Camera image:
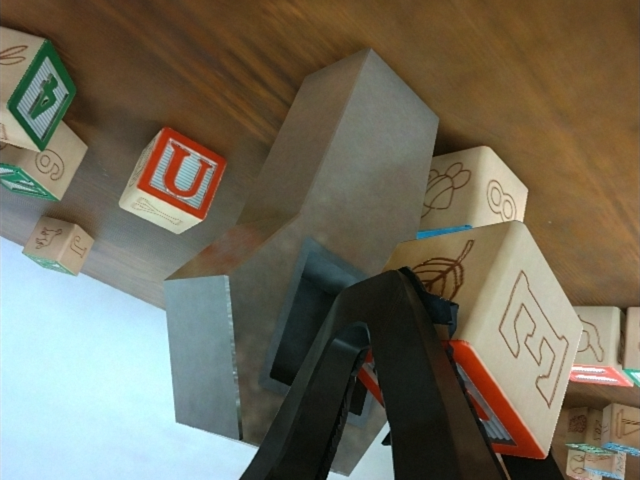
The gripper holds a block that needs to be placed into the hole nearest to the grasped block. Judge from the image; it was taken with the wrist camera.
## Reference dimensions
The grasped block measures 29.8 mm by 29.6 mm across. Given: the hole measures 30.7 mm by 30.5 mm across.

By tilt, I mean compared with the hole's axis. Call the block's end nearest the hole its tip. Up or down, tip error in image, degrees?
Down 3°
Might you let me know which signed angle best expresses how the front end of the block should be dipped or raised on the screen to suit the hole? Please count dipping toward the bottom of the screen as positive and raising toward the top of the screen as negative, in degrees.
-3°
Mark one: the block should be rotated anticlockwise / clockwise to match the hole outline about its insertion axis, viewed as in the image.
anticlockwise
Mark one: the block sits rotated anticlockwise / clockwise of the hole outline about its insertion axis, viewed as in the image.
clockwise
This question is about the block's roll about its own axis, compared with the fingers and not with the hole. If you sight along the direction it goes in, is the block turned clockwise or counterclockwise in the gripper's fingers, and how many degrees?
Clockwise, 14 degrees
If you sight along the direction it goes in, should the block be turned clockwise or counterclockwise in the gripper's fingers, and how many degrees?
Counterclockwise, 14 degrees
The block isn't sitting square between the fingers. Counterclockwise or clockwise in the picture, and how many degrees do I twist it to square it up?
Counterclockwise, 14°
